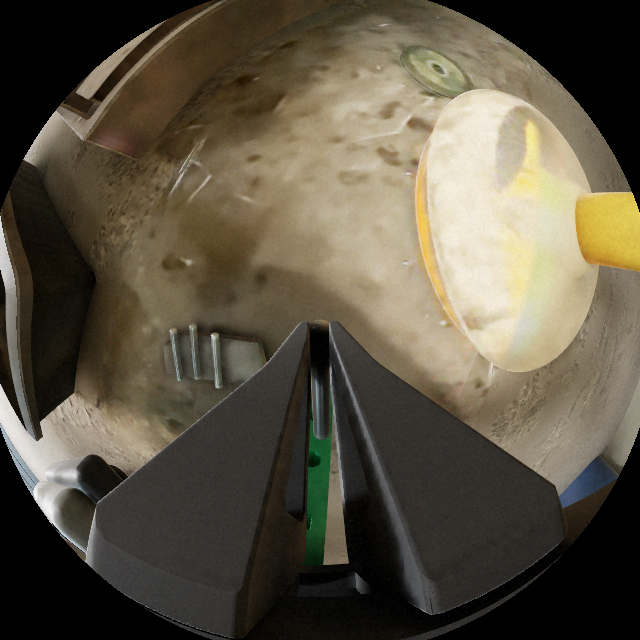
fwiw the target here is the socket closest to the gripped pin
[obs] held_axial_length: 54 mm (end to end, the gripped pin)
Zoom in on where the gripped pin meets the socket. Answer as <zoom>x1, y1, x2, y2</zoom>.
<zoom>270, 370, 400, 500</zoom>
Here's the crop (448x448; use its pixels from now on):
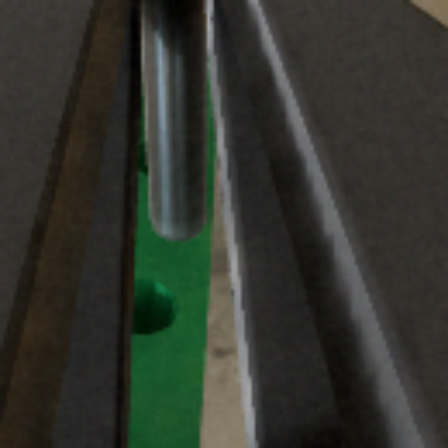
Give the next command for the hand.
Swing the gripped pin's rear end 6° right, pivoting on its leading end. Shift the gripped pin 0.41 cm left and 0.31 cm farther from the camera. Then guide it straight in.
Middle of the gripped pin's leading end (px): (179, 227)
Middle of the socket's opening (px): (140, 306)
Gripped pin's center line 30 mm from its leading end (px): (174, 38)
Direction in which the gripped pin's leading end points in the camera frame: [0.02, 0.96, 0.28]
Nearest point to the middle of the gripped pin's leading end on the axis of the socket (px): (150, 208)
